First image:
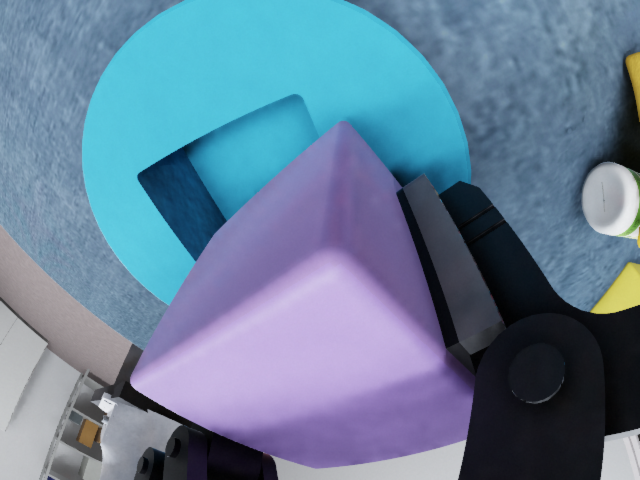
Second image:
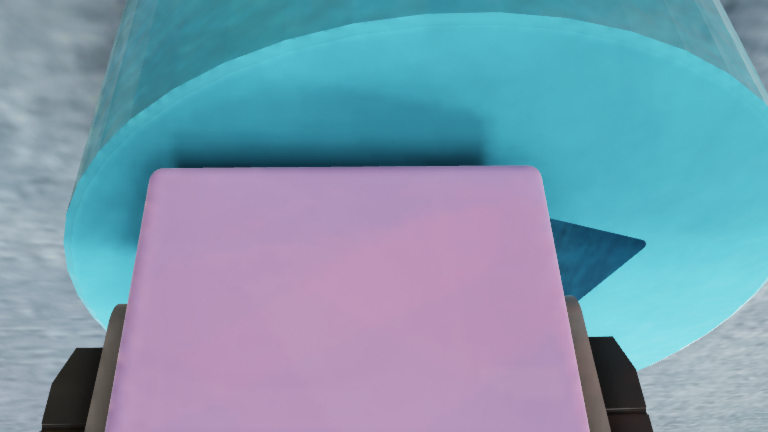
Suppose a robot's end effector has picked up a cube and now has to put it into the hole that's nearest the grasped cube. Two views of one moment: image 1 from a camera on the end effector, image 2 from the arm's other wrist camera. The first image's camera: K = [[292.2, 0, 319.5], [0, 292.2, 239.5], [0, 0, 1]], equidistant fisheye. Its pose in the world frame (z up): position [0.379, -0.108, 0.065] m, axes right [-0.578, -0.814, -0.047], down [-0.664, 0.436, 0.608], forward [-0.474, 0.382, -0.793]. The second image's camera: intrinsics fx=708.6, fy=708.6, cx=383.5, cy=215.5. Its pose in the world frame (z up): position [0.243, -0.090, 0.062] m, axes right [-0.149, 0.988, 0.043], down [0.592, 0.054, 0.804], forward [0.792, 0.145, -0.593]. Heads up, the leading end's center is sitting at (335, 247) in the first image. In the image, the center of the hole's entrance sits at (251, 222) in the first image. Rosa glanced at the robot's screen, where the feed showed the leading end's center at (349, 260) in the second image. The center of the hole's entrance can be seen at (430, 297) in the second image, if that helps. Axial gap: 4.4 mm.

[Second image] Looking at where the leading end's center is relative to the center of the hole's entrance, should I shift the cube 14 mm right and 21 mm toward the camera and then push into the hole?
Not yet. That move goes the wrong way. Tilt the cube's tail end 4° toward the camera, pivoting on its leading end. Turn it 21° clockwise, as seen from its tail end. Shift the cube 14 mm right and 21 mm away from the camera. Then push it straight in.
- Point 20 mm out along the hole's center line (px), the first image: (233, 269)
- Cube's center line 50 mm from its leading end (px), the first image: (320, 426)
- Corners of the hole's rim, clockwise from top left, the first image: (134, 175), (299, 91), (370, 268), (228, 301)
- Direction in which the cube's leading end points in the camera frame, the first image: [0.09, -0.56, 0.82]
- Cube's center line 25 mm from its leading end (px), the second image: (350, 417)
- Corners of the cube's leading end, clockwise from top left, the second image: (148, 162), (541, 159), (481, 324), (217, 329)
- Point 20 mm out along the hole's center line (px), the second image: (440, 400)
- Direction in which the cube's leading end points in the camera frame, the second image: [-0.03, -0.84, 0.54]
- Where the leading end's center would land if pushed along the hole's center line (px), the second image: (349, 237)
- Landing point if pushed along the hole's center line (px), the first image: (335, 237)

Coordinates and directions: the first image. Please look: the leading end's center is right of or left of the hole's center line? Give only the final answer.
Right

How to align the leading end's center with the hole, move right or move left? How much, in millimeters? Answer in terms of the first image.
Left, 25 mm
